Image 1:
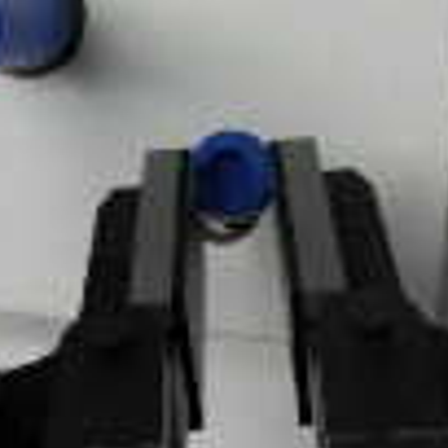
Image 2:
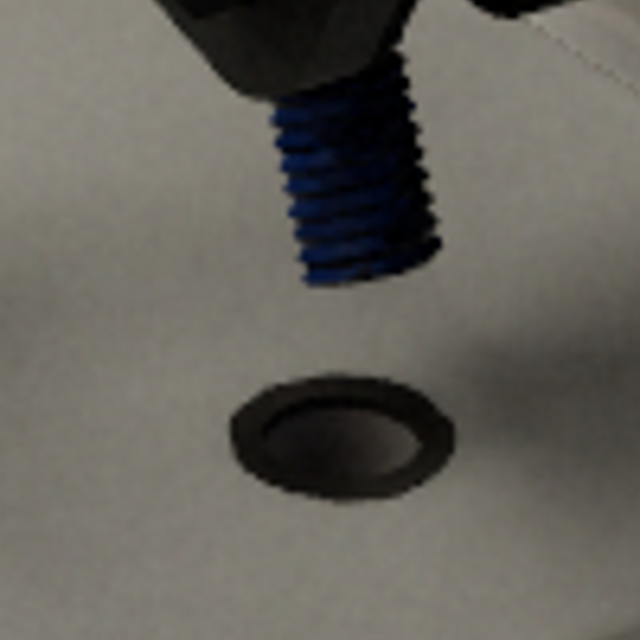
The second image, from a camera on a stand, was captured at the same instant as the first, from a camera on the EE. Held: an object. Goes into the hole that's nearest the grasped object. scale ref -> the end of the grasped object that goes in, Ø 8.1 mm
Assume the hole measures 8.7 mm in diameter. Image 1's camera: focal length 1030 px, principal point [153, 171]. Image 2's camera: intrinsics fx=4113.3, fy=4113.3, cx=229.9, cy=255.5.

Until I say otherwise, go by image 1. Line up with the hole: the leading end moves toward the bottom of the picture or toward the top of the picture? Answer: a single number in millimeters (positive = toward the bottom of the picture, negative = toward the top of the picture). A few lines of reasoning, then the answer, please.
Leading end at [238, 208], hole at [222, 209]
Gap along the axis ≈ 8.6 mm
Pushed straight in, it lands at [243, 198]
Its miss has a component of 11.8 px toward the top of the picture
Scale that way ≈ 5.49 px/mm
Offset = 11.8 / 5.49 = 2.1 mm
=> +2.1

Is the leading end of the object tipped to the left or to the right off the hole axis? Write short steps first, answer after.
Leading end at [238, 208]
20 mm back along its center line: [233, 184]
If it were straight, that would be at [227, 235]
The difference has a component of 4.6 px to the right
At about 6.61 px/mm, that's 4.6 / 6.61 = 0.7 mm
Its back end leans asin(0.7 / 20) = 2° that way, so its leading end points to the left
=> Left

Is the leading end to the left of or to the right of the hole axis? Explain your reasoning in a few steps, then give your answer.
Leading end at [238, 208], hole at [222, 209]
Gap along the axis ≈ 8.6 mm
Pushed straight in, it lands at [243, 198]
Its miss has a component of 20.6 px to the right
Scale that way ≈ 5.6 px/mm
Offset = 20.6 / 5.6 = 3.7 mm
=> Right

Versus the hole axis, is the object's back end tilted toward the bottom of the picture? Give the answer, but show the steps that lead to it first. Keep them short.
Leading end at [238, 208]
20 mm back along its center line: [233, 184]
If it were straight, that would be at [227, 235]
The difference has a component of 49.7 px toward the top of the picture
At about 6.48 px/mm, that's 49.7 / 6.48 = 7.7 mm
Its back end leans asin(7.7 / 20) = 23° that way, so its leading end points toward the bottom of the picture
=> No

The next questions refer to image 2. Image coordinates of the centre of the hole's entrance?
[341, 436]

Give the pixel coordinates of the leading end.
[373, 267]

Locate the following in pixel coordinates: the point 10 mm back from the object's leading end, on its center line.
[338, 92]

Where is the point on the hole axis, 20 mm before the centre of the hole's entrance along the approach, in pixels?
[345, 118]

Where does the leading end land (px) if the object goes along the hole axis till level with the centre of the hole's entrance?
[370, 399]

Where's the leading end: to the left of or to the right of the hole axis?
Right

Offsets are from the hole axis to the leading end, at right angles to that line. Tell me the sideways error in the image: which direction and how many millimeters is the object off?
Right, 1.6 mm
